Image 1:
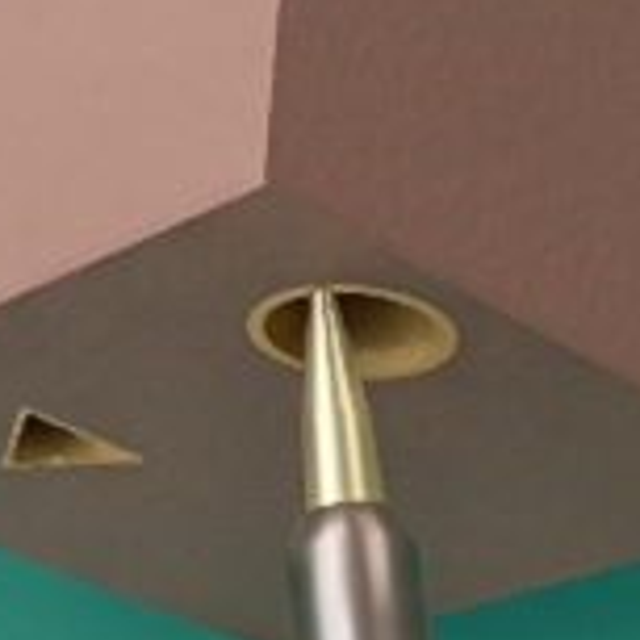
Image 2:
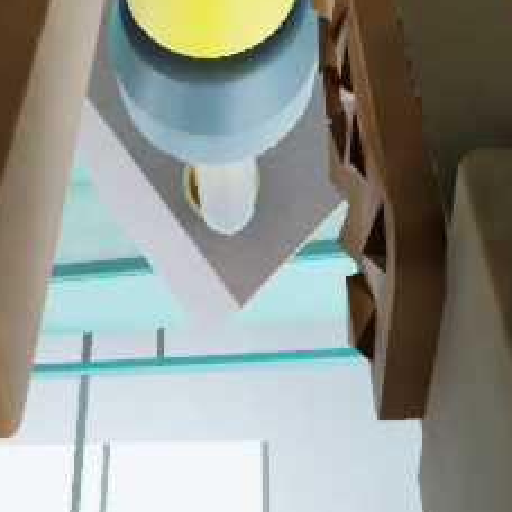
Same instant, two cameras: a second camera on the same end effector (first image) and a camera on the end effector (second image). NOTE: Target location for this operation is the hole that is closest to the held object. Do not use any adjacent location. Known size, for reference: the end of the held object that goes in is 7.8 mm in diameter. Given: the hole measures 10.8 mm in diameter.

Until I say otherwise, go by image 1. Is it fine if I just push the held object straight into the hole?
Not yet. Swing the held object's rear end 10 degrees left and 3 degrees toward the camera, pivoting on its leading end. Move the held object 2.1 mm right and 7.2 mm away from the camera. Then slide it straight in.
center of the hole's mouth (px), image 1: (352, 333)
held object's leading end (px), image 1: (320, 286)
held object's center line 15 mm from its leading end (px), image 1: (349, 535)
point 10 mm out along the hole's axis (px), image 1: (340, 488)
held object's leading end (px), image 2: (229, 230)
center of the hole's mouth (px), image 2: (221, 179)
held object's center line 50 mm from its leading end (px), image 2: (222, 128)
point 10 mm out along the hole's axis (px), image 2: (231, 167)
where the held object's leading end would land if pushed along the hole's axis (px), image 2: (228, 230)
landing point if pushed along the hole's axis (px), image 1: (321, 275)

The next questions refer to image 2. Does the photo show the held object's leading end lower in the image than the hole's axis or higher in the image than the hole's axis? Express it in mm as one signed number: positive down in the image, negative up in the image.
7.4

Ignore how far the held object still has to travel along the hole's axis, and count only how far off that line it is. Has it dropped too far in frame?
Yes
